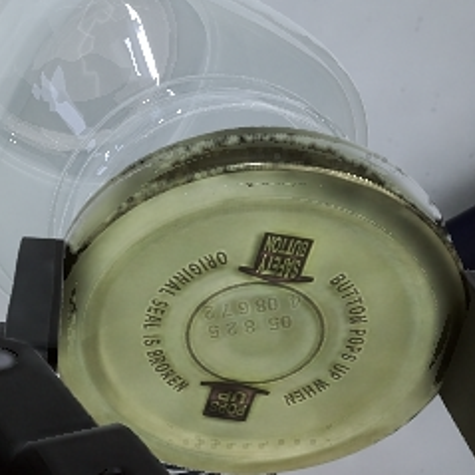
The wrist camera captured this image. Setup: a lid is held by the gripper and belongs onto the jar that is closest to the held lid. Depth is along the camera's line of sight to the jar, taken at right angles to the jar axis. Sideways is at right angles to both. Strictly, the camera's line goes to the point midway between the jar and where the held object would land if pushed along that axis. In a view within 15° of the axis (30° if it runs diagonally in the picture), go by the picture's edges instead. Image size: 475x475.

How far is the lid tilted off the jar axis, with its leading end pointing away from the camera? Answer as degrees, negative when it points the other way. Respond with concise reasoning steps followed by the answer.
Leading end at [249, 293]
10 mm back along its center line: [256, 335]
If it were straight, that would be at [269, 322]
The difference has a component of 4.9 px away from the camera
At about 5.4 px/mm, that's 4.9 / 5.4 = 0.9 mm
Its back end leans asin(0.9 / 10) = 5° that way, so its leading end points toward the camera
Final answer: -5

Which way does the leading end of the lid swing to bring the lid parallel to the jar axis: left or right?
left

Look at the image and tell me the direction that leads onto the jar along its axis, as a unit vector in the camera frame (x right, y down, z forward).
[-0.16, -0.32, 0.93]

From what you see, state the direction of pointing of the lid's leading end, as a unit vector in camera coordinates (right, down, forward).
[0.04, -0.55, 0.84]

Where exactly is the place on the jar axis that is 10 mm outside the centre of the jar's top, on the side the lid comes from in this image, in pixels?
[244, 284]

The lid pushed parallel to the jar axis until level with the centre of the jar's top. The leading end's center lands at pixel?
[225, 260]
